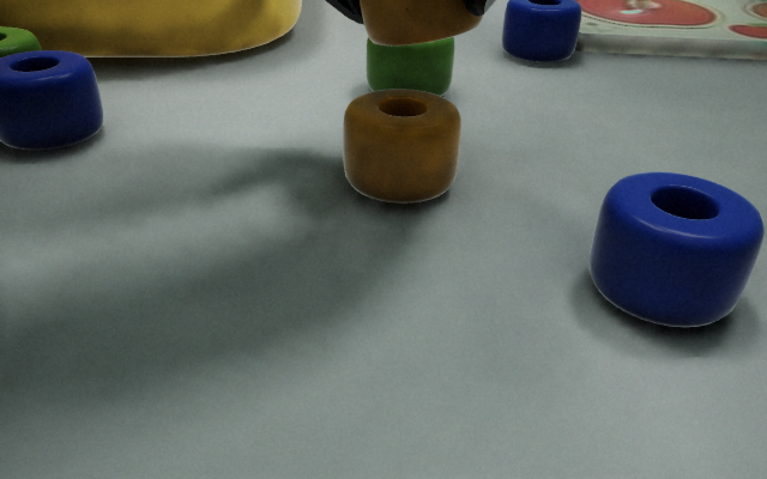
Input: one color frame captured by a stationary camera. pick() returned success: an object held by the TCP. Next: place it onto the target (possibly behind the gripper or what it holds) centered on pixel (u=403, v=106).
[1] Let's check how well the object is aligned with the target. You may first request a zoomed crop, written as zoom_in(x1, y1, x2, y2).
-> zoom_in(310, 0, 550, 240)
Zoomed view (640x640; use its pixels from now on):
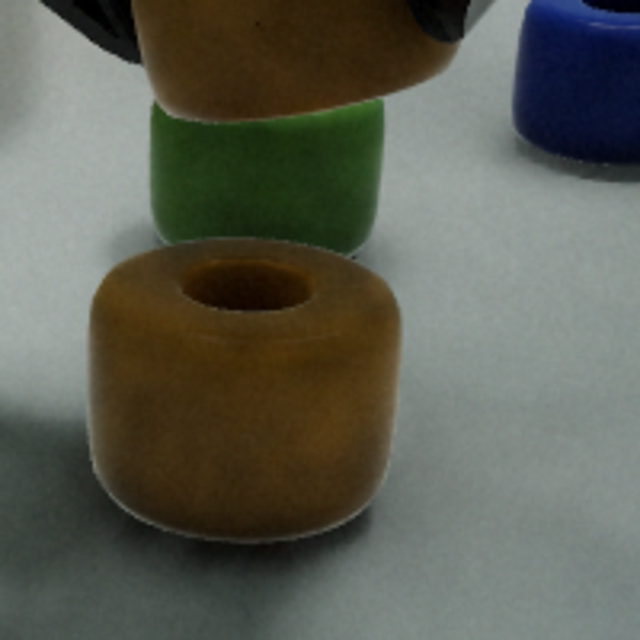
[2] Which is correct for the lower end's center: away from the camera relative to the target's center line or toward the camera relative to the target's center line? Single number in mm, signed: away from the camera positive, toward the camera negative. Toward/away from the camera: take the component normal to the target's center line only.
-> 11
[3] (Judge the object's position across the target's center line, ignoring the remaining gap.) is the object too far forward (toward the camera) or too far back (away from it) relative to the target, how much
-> too far back, 11 mm
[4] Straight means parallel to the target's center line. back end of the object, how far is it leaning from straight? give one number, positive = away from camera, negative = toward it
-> +7°
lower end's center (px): (308, 91)
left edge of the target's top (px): (98, 276)
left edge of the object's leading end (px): (160, 116)
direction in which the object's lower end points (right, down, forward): [0.17, 0.89, 0.43]
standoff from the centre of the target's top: 14 mm
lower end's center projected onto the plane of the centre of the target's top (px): (299, 239)
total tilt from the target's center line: 13°
